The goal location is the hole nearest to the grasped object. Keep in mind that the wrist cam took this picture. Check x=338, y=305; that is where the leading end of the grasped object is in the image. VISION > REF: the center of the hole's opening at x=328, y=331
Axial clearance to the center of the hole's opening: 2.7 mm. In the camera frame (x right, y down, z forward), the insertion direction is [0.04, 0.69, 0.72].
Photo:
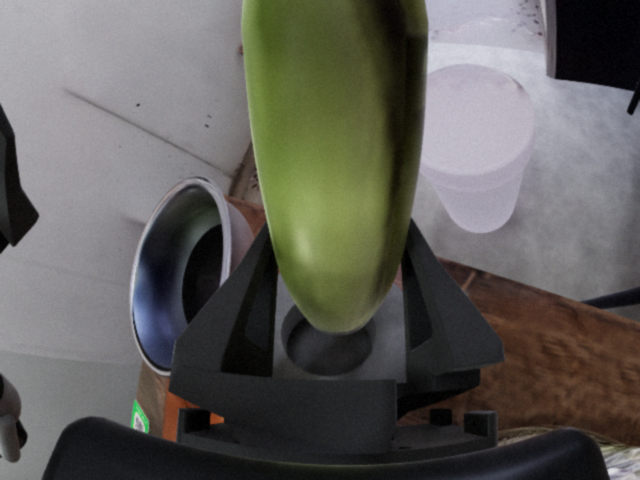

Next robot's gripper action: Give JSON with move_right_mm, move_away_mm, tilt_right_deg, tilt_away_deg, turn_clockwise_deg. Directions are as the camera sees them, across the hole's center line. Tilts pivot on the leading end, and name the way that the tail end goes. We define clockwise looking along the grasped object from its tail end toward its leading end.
{"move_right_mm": -6.4, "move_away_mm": -16.5, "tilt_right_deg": 0, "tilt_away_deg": -3, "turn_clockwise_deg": 0}
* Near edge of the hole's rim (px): x=328, y=376
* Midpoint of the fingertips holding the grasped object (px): x=339, y=223
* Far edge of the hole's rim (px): x=328, y=291
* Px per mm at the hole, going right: 1.6
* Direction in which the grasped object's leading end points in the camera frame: [0.05, 0.73, 0.68]
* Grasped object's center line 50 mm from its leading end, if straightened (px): x=339, y=254
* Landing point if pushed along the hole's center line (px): x=338, y=307
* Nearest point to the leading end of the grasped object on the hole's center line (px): x=328, y=329
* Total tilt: 3.5 degrees
